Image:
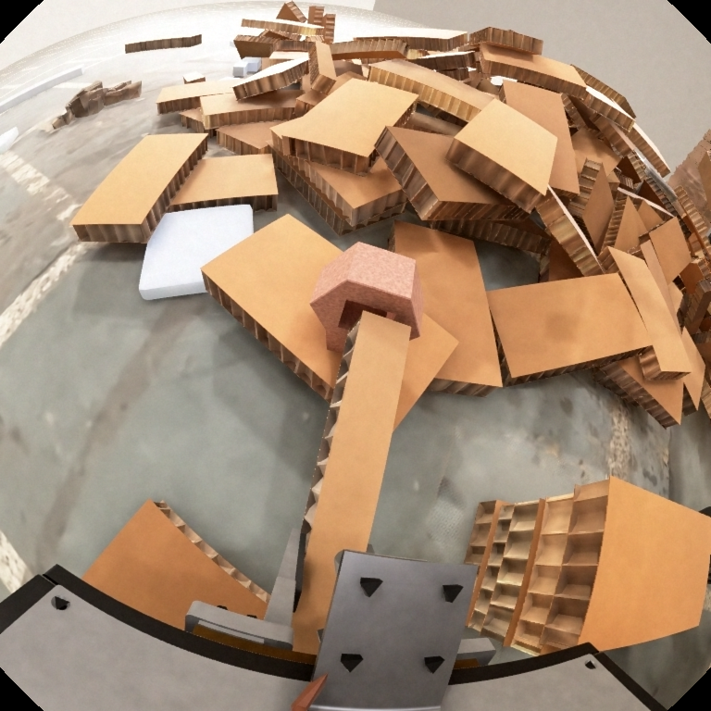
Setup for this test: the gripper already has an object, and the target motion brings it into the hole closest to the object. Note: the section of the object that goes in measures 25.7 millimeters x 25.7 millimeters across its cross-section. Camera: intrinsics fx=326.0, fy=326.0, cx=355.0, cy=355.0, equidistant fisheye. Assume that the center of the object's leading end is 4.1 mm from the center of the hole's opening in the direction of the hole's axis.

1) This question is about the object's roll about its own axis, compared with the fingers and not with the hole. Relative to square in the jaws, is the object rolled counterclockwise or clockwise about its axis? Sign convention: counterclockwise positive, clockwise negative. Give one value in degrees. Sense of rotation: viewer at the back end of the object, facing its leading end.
-7

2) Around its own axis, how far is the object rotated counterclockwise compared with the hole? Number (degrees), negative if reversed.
-6

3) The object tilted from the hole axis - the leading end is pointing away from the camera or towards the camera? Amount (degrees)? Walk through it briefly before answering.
Leading end at (378, 327)
50 mm back along its center line: (358, 421)
If it were straight, that would be at (360, 417)
The difference has a component of 6.0 px away from the camera
At about 0.68 px/mm, that's 6.0 / 0.68 = 8.8 mm
Its back end leans asin(8.8 / 50) = 10° that way, so its leading end points towards the camera
Final answer: 10° towards

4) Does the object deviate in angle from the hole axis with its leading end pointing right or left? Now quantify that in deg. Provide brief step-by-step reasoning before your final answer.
Leading end at (378, 327)
50 mm back along its center line: (358, 421)
If it were straight, that would be at (360, 417)
The difference has a component of 1.0 px left
At about 2.16 px/mm, that's 1.0 / 2.16 = 0.5 mm
Its back end leans asin(0.5 / 50) = 1° that way, so its leading end points right
Final answer: 1° right

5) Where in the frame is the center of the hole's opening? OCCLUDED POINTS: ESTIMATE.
(365, 320)

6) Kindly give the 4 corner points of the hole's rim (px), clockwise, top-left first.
(346, 299), (396, 314), (382, 339), (337, 326)

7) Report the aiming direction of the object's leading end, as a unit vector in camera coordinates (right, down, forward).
[0.21, -0.92, 0.32]

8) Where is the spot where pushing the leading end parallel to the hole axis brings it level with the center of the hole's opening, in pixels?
(379, 321)
